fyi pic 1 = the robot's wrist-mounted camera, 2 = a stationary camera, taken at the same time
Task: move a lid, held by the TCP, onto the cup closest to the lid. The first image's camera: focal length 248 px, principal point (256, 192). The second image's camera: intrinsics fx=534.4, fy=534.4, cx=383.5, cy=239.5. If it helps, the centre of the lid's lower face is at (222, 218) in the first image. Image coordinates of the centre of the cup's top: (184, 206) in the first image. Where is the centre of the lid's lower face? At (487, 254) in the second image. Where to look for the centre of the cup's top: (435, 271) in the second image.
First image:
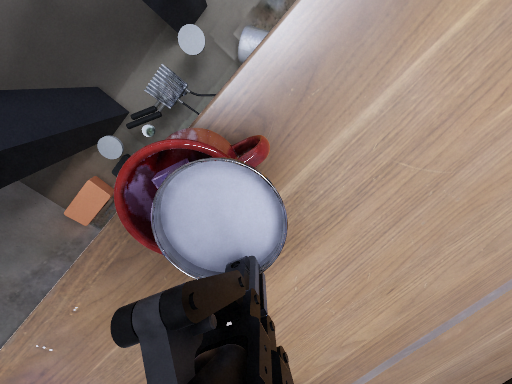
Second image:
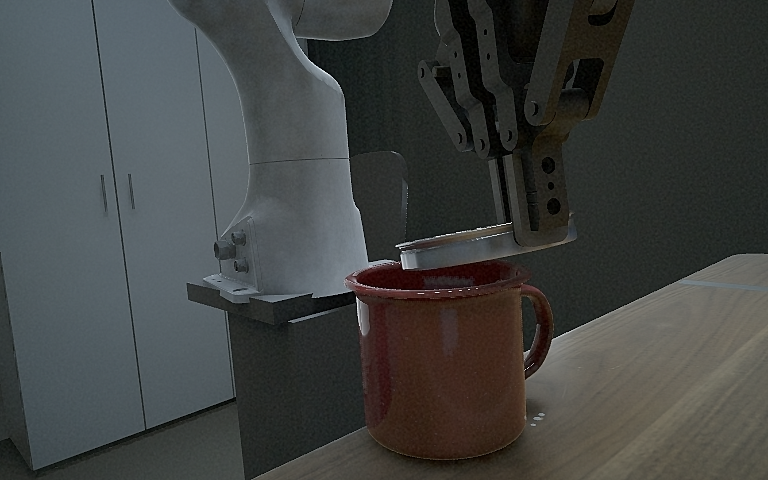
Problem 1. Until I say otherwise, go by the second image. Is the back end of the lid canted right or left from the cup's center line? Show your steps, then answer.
Leading end at (487, 254)
10 mm back along its center line: (483, 234)
If it were straight, that would be at (486, 234)
The difference has a component of 2.9 px left
At about 2.09 px/mm, that's 2.9 / 2.09 = 1.4 mm
Its back end leans asin(1.4 / 10) = 8° that way, so its leading end points right
Final answer: Left

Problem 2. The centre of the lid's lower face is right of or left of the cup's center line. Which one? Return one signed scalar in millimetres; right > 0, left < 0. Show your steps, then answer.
Leading end at (487, 254), cup at (435, 271)
Gap along the axis ≈ 8.0 mm
Pushed straight on, it lands at (488, 270)
Its miss has a component of 52.6 px right
Scale that way ≈ 2.03 px/mm
Offset = 52.6 / 2.03 = 25.9 mm
Final answer: +25.9

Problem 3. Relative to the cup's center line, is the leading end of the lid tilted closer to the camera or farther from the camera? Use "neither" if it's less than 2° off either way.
Closer

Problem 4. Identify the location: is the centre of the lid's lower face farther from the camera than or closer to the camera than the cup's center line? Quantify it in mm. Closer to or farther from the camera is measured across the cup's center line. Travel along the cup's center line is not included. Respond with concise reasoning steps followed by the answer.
The second image: leading end at (487, 254), cup at (435, 271)
The first image: leading end at (222, 218), cup at (184, 206)
Let g be the gap along the axis, d the offset away from the second image's camera, and s the offset to the right in the second image
s ≈ 25.9 mm
In the second image it looks 6.8 mm out along the axis: 0.98 g + 0.18 d - 0.01 s = 6.8
In the first image it looks -0.1 mm out along the axis: 0.48 g - 0.82 d - 0.3 s = -0.1
Solving: g = 8.1 mm, d = -4.6 mm
Final answer: 4.6 mm closer
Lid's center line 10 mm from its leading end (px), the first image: (219, 224)
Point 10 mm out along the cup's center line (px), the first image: (182, 213)
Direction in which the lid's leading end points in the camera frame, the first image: [0.04, -0.30, 0.95]
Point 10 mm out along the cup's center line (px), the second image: (434, 251)
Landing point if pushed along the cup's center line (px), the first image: (222, 212)

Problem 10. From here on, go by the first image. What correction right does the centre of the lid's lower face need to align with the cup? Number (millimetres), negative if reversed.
-26.3

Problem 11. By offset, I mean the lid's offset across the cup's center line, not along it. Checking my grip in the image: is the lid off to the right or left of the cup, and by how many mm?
Right, 26.3 mm
